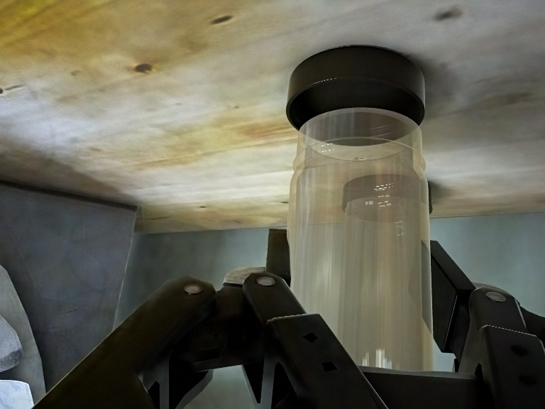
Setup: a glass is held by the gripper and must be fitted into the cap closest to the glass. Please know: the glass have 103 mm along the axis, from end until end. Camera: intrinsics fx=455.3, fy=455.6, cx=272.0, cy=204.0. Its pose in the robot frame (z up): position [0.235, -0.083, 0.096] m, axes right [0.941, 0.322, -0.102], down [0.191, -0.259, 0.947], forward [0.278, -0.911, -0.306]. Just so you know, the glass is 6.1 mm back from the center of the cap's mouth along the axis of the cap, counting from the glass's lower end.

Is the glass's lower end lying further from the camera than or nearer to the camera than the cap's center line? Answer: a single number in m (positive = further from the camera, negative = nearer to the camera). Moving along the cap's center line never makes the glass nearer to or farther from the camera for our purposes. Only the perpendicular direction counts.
+0.0052
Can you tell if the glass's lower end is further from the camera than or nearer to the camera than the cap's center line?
further
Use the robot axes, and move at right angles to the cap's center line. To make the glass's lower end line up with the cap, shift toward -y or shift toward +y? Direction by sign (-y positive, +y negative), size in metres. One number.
-0.0036
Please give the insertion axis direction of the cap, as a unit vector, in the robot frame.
[0.00, 0.00, -1.00]
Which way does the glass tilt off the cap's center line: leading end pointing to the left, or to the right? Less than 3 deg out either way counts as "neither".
neither
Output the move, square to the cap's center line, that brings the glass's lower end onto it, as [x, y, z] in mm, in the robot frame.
[-4.3, 3.6, 0.0]
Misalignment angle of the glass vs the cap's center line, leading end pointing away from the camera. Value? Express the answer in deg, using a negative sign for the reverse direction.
0
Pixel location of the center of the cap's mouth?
(353, 116)
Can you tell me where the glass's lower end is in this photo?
(358, 138)
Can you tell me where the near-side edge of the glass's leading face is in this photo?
(360, 107)
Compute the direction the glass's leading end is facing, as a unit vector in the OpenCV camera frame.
[0.07, -0.95, 0.31]
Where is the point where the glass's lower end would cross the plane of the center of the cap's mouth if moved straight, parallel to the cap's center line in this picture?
(358, 123)
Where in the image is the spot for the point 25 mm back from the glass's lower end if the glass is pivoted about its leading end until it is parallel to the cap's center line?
(354, 202)
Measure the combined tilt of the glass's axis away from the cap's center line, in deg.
2 deg
